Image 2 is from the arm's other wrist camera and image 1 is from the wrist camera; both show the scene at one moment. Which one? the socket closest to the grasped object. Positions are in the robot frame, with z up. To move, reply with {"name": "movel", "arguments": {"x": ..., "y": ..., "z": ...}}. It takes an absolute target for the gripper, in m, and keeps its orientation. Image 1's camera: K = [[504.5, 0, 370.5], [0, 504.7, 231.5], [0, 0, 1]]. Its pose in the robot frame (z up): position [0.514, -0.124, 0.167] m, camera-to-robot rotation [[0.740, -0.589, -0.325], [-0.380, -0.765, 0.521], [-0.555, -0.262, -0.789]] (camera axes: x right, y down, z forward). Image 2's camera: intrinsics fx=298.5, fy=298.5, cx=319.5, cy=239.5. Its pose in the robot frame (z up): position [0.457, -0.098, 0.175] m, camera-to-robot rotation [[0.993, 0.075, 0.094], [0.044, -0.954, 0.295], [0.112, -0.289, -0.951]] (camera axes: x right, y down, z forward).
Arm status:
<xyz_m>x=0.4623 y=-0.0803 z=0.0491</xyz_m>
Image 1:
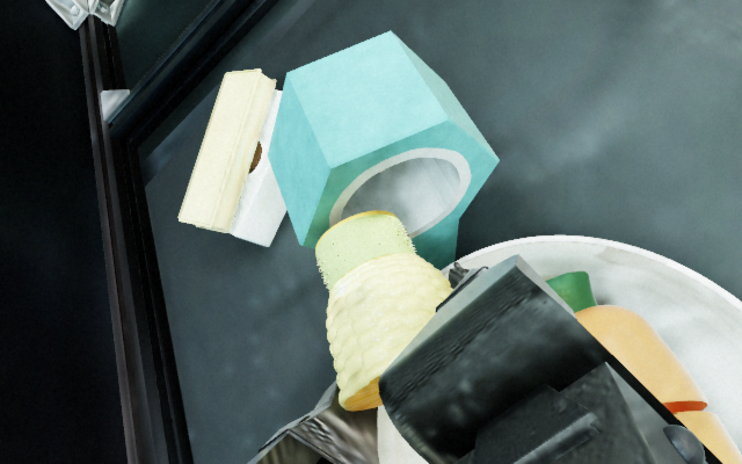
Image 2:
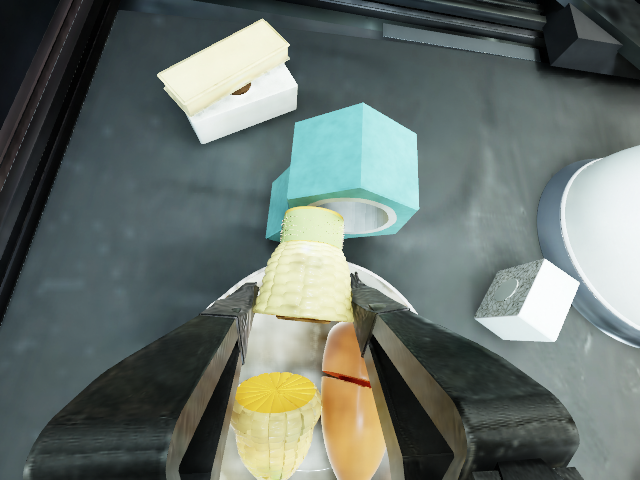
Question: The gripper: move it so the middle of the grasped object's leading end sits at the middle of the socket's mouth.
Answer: {"name": "movel", "arguments": {"x": 0.4772, "y": -0.0786, "z": 0.0460}}
